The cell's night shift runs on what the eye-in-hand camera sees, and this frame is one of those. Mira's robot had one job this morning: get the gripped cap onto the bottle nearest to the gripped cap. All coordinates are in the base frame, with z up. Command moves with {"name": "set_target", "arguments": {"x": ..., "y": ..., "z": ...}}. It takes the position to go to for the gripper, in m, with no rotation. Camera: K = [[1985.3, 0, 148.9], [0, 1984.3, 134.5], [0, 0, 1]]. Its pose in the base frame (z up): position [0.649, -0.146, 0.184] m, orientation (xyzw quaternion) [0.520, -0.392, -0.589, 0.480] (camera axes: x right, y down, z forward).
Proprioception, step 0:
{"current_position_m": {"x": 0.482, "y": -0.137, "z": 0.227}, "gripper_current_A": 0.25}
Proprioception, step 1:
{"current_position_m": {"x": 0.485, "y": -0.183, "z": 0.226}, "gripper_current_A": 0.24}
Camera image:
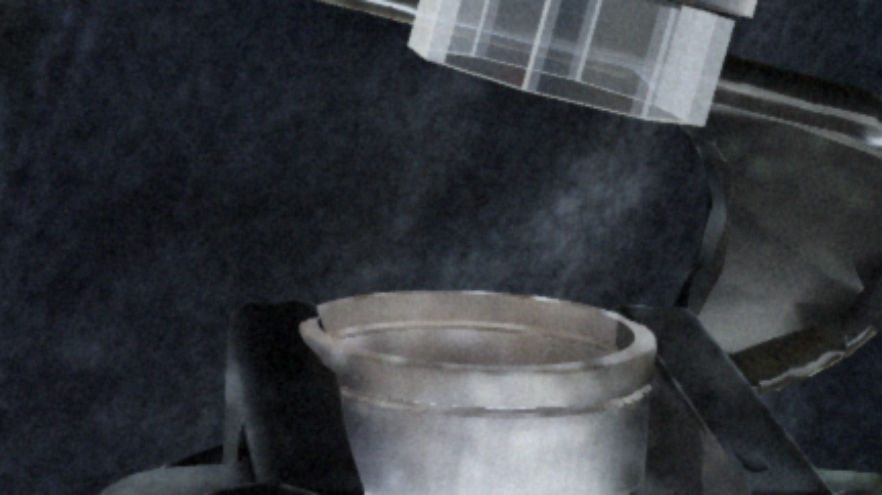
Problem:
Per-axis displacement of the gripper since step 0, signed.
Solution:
{"x": 0.003, "y": -0.046, "z": -0.001}
